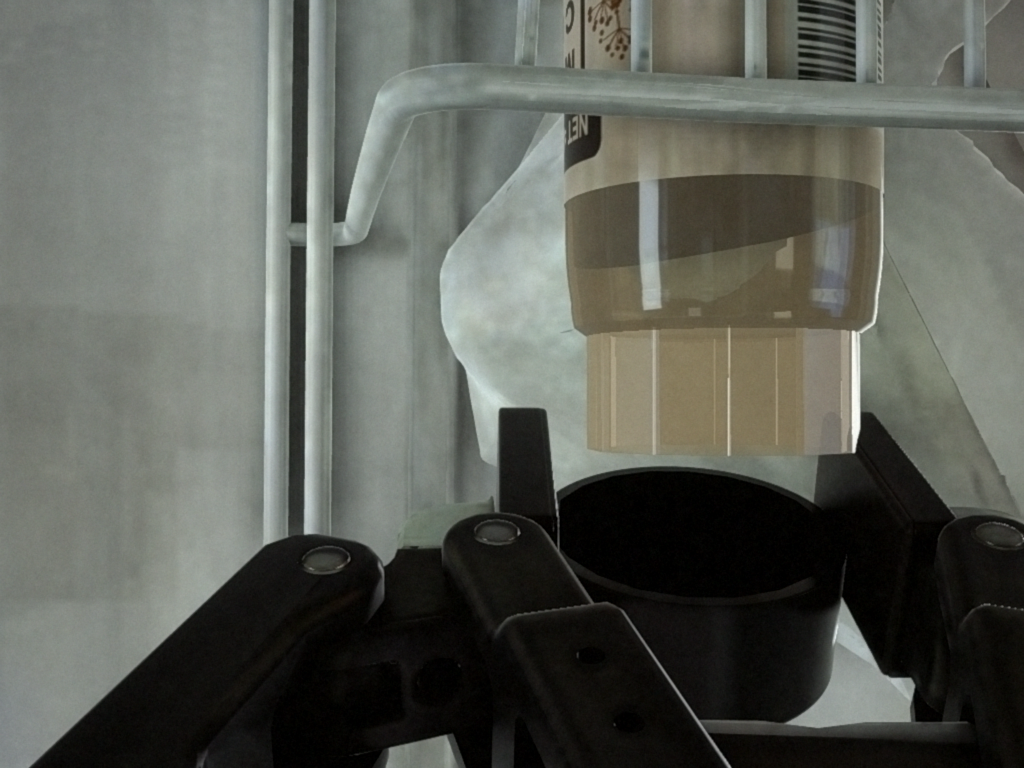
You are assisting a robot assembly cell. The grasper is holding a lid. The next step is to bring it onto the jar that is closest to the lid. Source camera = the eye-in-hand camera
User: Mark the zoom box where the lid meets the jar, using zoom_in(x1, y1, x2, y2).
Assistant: zoom_in(460, 218, 1010, 768)
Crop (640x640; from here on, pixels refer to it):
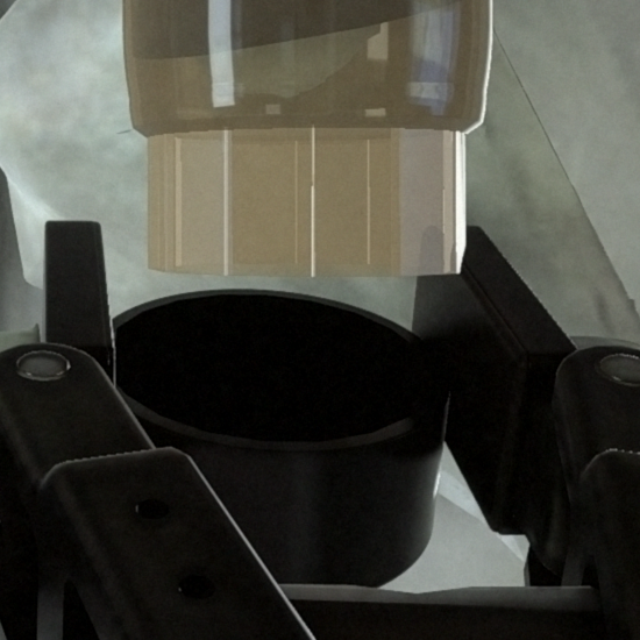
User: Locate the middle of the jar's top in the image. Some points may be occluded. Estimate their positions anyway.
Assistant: (303, 271)
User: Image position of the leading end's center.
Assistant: (265, 359)
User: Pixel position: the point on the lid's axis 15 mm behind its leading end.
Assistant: (258, 466)
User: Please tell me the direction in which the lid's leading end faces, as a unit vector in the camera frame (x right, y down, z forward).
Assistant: [0.01, -0.94, -0.34]
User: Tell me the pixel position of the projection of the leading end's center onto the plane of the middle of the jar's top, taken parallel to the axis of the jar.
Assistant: (266, 270)
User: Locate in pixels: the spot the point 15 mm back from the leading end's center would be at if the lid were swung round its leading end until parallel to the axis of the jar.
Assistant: (264, 482)
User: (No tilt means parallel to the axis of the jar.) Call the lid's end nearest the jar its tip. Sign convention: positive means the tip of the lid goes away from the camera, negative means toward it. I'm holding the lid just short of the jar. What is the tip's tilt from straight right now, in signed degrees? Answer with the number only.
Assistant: -20
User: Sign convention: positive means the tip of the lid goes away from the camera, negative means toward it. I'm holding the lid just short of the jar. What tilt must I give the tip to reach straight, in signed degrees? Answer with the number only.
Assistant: 20
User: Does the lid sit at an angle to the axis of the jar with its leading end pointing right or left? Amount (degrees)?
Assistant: 3° right
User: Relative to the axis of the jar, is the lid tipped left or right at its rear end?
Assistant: left
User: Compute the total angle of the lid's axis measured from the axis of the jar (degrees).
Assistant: 20
